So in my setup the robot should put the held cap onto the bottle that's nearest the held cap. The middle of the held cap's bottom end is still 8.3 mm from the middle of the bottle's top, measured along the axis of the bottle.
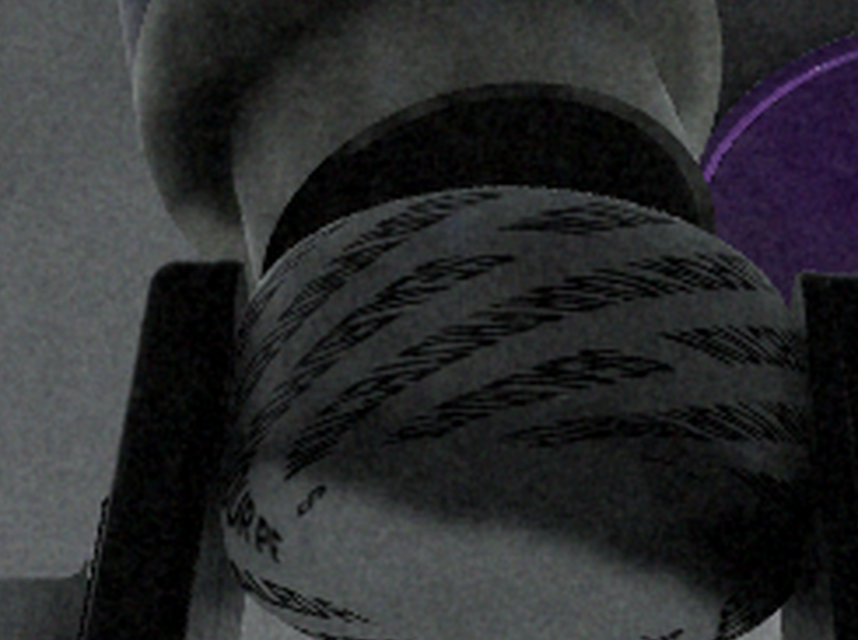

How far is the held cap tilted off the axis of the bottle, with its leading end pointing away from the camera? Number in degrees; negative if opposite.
-11.7
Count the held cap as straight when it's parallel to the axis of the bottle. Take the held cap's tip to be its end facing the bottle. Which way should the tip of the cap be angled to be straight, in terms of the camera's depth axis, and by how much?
Away from the camera, 11.7°
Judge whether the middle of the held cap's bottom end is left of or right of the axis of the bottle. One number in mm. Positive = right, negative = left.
0.2
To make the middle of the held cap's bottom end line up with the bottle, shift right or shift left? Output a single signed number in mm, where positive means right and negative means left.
-0.2
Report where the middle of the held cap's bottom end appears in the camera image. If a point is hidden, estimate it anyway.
(519, 349)
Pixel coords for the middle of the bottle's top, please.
(491, 272)
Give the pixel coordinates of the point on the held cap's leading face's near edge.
(448, 183)
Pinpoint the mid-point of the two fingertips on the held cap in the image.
(520, 345)
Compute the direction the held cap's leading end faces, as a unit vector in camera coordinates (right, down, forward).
[0.04, -0.82, 0.57]
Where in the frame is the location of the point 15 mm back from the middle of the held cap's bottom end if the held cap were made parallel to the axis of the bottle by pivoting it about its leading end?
(567, 501)
